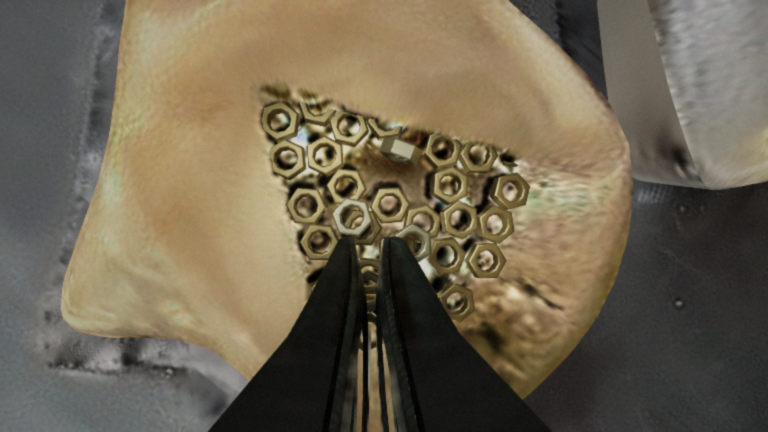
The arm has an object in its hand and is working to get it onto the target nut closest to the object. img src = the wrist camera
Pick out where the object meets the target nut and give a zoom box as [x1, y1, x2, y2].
[310, 240, 430, 360]
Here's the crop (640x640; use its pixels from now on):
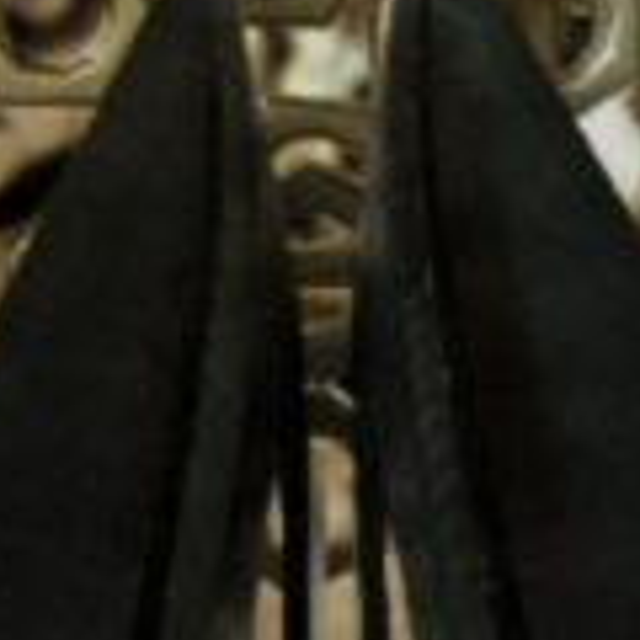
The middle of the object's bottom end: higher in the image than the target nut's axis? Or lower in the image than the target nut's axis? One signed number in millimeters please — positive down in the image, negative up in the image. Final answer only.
3
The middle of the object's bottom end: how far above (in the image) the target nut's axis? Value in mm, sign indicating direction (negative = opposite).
-3
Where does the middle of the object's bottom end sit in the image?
(313, 263)
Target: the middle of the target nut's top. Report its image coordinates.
(314, 196)
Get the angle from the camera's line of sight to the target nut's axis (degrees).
7
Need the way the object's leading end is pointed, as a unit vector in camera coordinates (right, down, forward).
[-0.03, 0.03, 1.00]
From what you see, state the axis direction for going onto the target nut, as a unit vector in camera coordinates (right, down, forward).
[-0.09, 0.02, 1.00]
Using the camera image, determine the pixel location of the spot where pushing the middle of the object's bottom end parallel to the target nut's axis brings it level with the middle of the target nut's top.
(311, 257)
